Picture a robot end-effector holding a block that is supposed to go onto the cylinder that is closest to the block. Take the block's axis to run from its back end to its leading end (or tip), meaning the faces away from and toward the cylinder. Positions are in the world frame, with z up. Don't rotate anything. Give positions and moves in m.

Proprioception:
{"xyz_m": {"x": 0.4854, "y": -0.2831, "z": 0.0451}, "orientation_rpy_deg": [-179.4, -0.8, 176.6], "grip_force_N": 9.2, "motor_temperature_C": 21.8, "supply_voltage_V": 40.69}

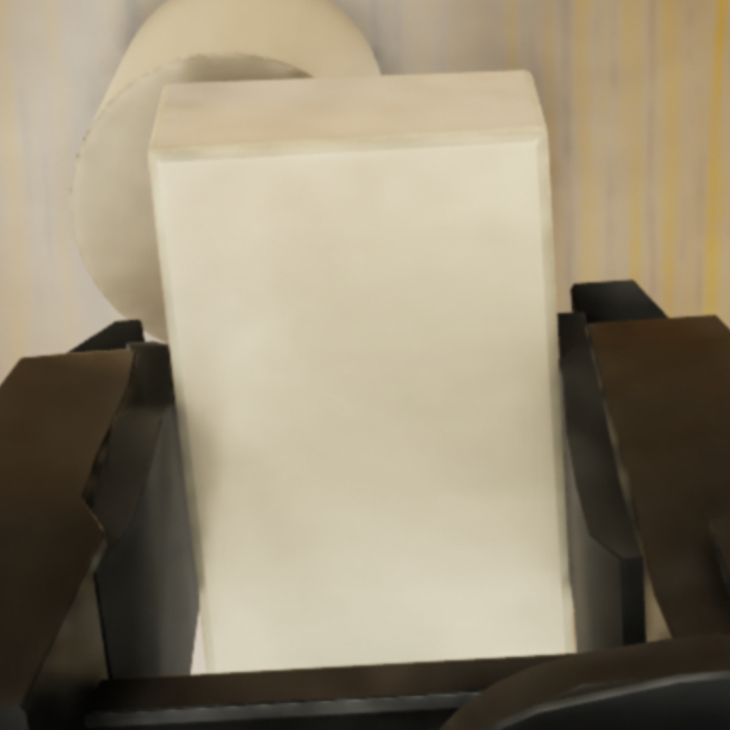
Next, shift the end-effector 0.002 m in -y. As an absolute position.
{"x": 0.4854, "y": -0.2851, "z": 0.0451}
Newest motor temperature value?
21.8 C
